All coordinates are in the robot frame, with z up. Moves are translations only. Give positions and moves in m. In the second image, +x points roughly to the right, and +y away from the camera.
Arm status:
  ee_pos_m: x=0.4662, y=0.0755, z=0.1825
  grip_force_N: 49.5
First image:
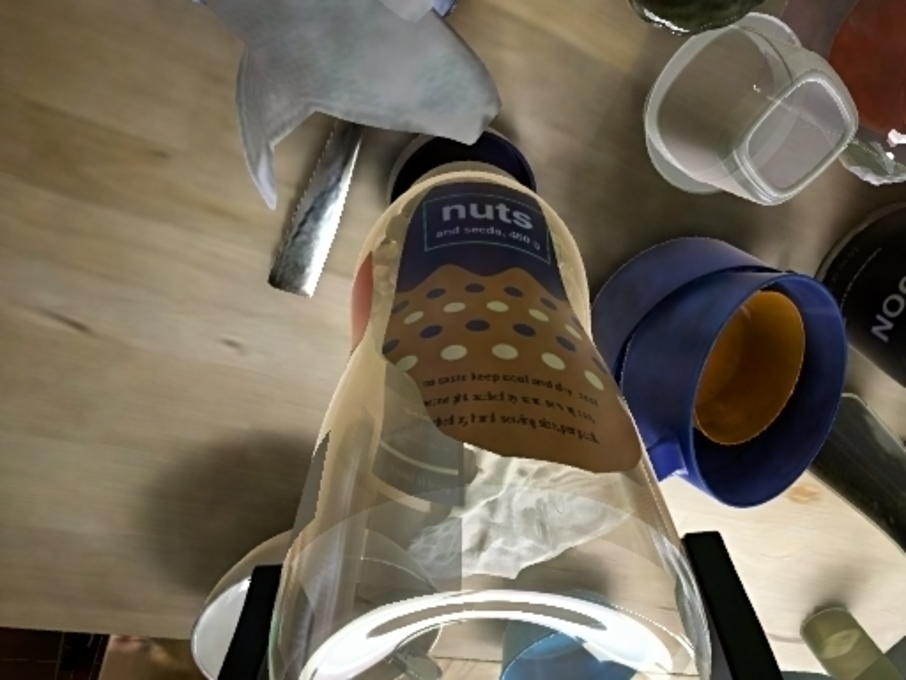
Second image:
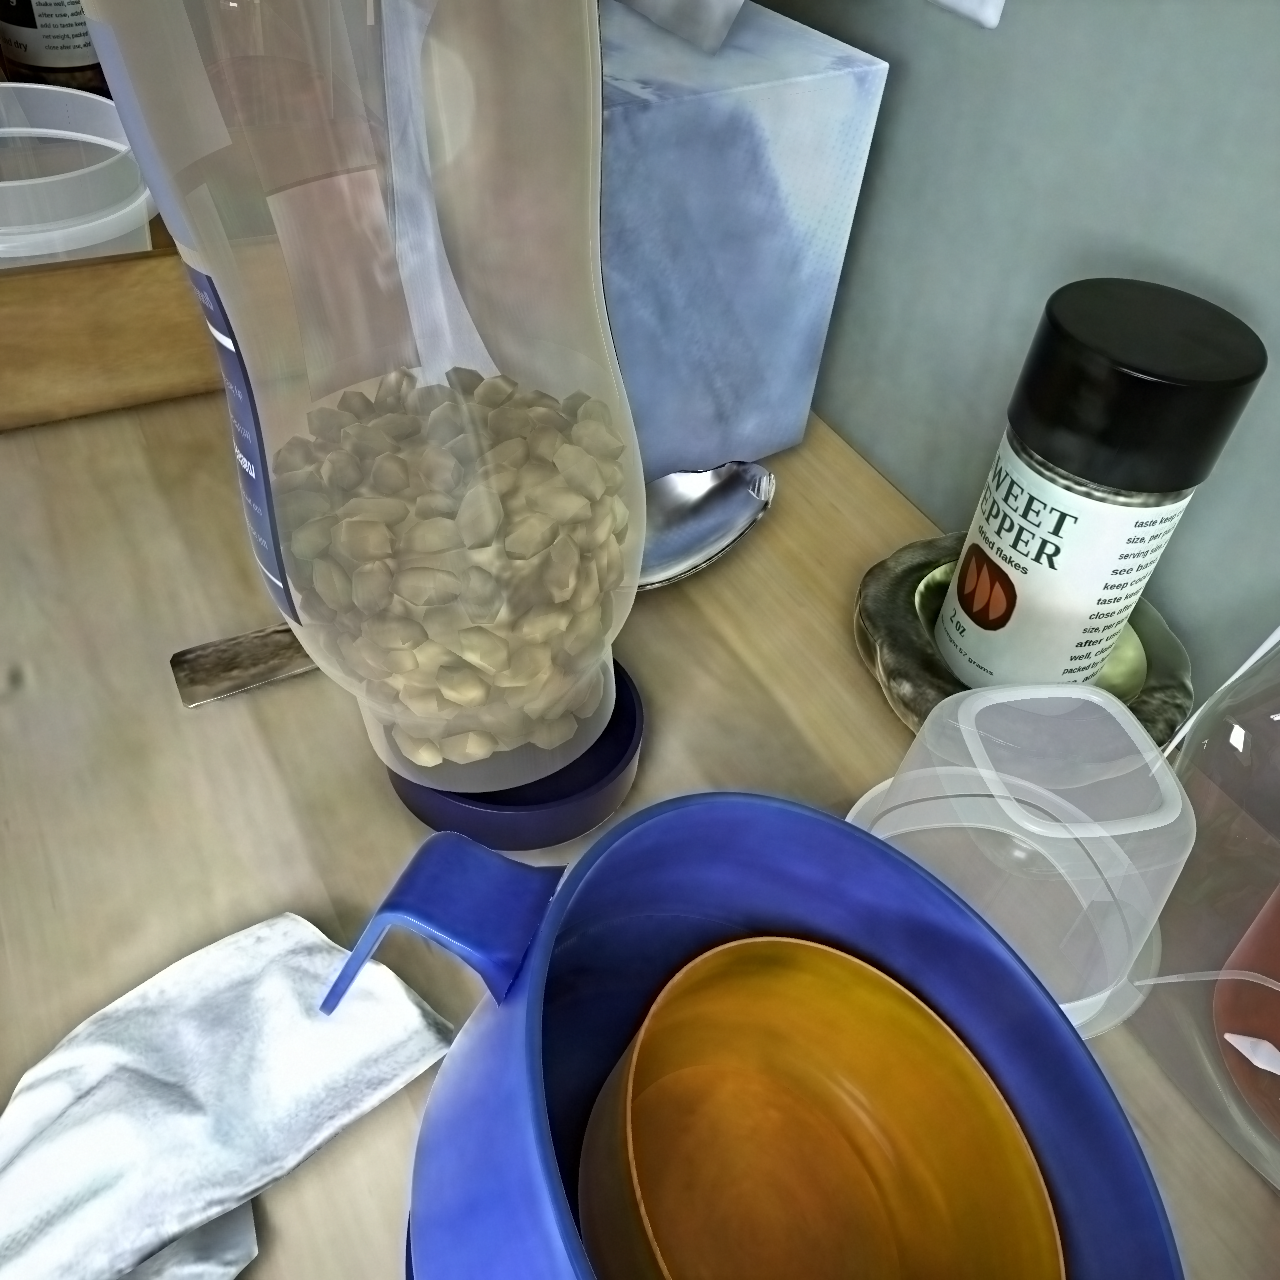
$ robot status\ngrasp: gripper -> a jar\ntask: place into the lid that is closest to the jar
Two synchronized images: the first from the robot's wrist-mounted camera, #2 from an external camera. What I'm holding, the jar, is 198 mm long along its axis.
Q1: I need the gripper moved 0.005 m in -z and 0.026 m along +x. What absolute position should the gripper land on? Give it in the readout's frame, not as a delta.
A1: x=0.4922, y=0.0755, z=0.1775
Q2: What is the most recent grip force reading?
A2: 49.5 N
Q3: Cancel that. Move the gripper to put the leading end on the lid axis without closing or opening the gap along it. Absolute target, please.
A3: x=0.4715, y=0.0812, z=0.1825
